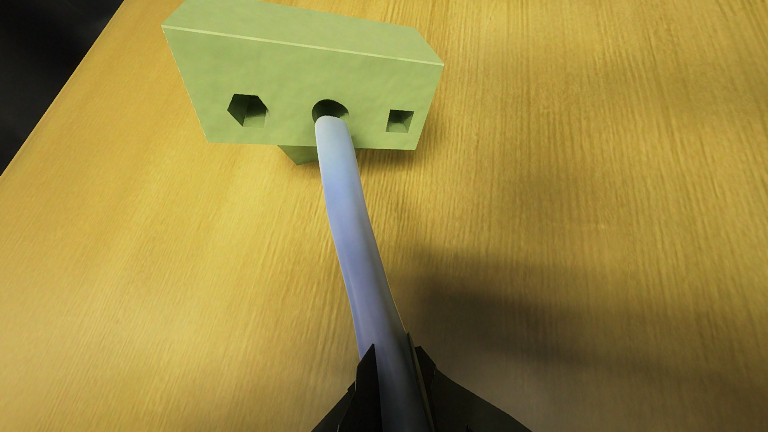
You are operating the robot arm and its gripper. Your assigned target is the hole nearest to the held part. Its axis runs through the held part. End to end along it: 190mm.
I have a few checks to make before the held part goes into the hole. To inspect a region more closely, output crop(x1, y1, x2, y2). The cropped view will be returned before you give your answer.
crop(250, 70, 420, 240)
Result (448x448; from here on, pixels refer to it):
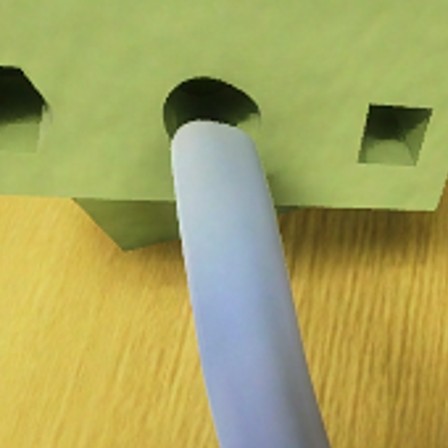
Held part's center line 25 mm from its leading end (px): (235, 259)
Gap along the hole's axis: 10.9 mm

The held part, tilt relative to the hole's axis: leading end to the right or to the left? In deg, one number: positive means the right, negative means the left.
-4

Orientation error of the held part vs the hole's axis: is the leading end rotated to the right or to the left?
Left
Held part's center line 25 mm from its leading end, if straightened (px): (221, 247)
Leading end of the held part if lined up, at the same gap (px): (216, 159)
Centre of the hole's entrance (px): (211, 124)
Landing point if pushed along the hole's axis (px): (205, 112)
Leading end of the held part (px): (209, 147)

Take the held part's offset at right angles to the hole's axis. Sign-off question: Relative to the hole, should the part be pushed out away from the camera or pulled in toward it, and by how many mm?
Out away from the camera, 2.3 mm

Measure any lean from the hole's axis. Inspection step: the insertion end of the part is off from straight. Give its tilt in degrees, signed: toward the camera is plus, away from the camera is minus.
6°

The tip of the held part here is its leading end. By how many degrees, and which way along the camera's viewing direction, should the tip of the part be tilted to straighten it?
6° away from the camera
